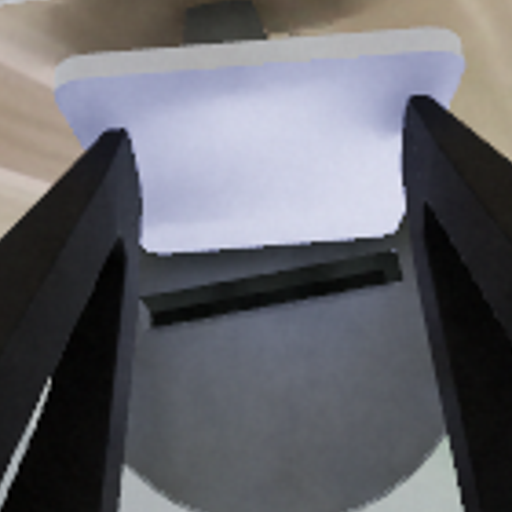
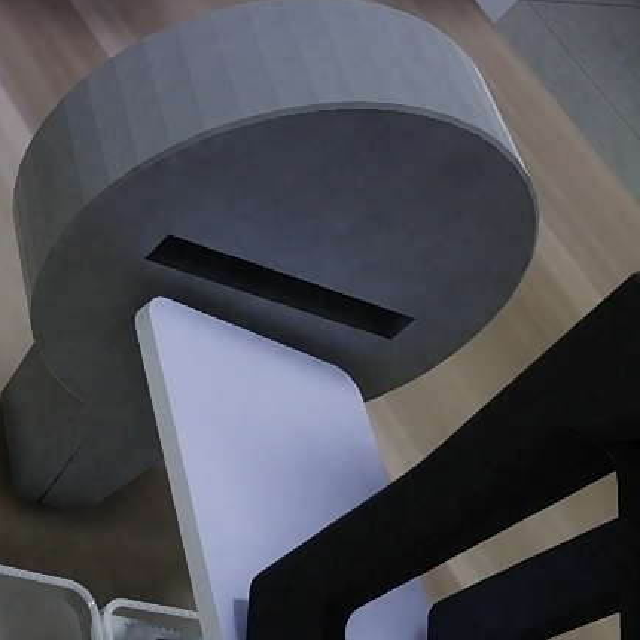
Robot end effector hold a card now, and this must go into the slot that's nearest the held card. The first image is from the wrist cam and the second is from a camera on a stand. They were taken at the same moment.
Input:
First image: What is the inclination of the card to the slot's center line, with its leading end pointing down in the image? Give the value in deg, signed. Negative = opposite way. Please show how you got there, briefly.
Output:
Leading end at (270, 237)
50 mm back along its center line: (263, 139)
If it were straight, that would be at (273, 147)
The difference has a component of 8.0 px up in the image
At about 6.23 px/mm, that's 8.0 / 6.23 = 1.3 mm
Its rear end leans asin(1.3 / 50) = 1° that way, so its leading end points down in the image
Answer: +1
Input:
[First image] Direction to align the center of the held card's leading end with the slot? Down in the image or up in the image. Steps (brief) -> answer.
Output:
Leading end at (270, 237), slot at (271, 288)
Gap along the axis ≈ 3.6 mm
Pushed straight in, it lands at (270, 241)
Its miss has a component of 47.3 px up in the image
Scale that way ≈ 4.8 px/mm
Offset = 47.3 / 4.8 = 9.9 mm
Answer: down
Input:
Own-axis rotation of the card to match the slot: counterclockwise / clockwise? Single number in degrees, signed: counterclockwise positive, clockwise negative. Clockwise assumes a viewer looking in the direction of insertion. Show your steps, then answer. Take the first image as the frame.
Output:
Across its leading end, its midline runs from (155, 246) to (385, 228)
Matched to the slot, that would run from (155, 258) to (383, 215)
So it's rolled about 6° clockwise
Answer: +6
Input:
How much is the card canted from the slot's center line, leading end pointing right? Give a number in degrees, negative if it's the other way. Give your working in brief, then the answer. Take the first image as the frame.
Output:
Leading end at (270, 237)
50 mm back along its center line: (263, 139)
If it were straight, that would be at (273, 147)
The difference has a component of 10.1 px left
At about 6.69 px/mm, that's 10.1 / 6.69 = 1.5 mm
Its rear end leans asin(1.5 / 50) = 2° that way, so its leading end points right
Answer: +2
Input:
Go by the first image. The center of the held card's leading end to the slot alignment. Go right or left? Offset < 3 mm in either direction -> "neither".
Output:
neither
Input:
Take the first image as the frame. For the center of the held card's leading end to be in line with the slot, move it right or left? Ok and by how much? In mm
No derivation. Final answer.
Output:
right, 0.3 mm
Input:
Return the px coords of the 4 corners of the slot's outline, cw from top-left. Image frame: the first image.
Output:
(138, 297), (395, 249), (404, 280), (142, 330)
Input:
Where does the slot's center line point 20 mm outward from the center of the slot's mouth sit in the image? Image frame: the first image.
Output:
(273, 266)
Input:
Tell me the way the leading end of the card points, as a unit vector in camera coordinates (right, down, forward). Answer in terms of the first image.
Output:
[0.04, 0.48, 0.87]
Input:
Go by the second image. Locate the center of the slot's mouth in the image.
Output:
(286, 290)
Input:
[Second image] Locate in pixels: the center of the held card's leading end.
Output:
(248, 338)
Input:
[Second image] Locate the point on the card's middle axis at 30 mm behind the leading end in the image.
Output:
(291, 498)
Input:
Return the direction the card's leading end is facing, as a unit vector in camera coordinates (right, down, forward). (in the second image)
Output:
[-0.16, -0.77, 0.62]
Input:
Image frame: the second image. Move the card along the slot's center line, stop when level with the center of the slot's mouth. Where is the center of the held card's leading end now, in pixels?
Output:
(243, 321)
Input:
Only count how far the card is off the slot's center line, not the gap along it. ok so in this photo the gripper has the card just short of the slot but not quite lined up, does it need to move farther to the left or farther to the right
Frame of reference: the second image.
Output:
farther to the right
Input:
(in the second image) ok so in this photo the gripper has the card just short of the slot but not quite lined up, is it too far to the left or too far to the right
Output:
too far to the left
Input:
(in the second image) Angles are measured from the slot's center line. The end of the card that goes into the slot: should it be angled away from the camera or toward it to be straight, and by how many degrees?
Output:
Away from the camera, 2°
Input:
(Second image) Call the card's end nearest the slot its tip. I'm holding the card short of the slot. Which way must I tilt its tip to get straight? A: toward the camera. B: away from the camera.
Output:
B
